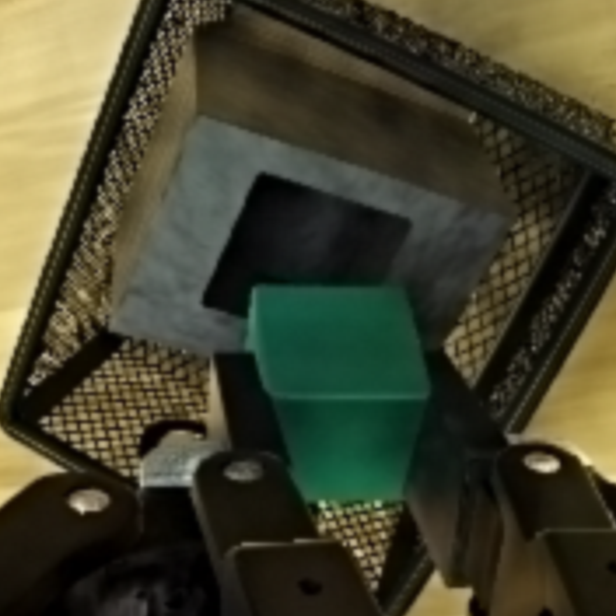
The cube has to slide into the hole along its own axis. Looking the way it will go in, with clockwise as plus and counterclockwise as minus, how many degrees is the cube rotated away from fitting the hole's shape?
-17°

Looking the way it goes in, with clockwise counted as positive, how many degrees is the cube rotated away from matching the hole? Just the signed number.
-17

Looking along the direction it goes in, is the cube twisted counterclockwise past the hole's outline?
Yes.

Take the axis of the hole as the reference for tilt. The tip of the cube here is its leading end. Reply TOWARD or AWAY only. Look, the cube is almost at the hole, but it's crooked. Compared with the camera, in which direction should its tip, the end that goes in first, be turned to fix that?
AWAY

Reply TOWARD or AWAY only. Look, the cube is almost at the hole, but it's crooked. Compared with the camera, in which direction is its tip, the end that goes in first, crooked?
TOWARD

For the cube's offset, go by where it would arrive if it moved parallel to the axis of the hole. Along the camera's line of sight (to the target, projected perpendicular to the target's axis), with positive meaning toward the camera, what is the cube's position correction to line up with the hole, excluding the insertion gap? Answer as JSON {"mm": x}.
{"mm": 14.5}
